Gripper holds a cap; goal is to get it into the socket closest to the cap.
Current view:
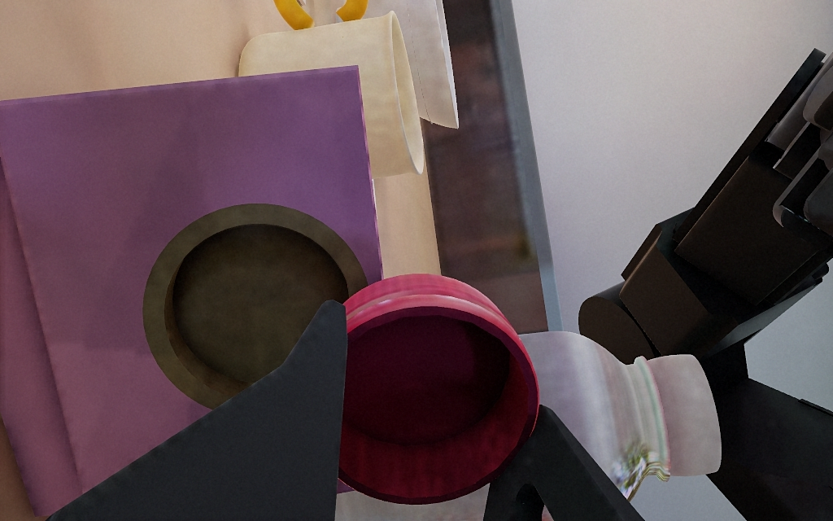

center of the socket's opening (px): (260, 314)
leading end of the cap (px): (415, 361)
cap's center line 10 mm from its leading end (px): (419, 388)
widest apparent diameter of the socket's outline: 188 px
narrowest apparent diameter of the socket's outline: 176 px
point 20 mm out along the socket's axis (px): (255, 342)
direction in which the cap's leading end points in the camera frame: [-0.08, -0.36, 0.93]
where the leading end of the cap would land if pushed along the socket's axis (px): (396, 320)

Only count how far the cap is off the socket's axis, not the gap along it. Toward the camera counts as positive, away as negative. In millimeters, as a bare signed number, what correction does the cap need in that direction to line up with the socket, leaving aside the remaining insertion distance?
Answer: 7

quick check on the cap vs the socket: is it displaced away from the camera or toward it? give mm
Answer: away from the camera, 7 mm

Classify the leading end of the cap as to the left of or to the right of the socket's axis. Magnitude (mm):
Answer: 31 mm right

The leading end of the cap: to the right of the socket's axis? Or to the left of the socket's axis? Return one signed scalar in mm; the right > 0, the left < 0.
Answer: 31

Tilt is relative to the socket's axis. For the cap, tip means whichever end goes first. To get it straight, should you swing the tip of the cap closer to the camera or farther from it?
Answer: farther

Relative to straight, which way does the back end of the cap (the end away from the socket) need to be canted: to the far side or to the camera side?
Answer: Camera side

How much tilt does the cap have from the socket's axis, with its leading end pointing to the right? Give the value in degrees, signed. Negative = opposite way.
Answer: 6

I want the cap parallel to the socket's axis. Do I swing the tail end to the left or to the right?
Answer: right
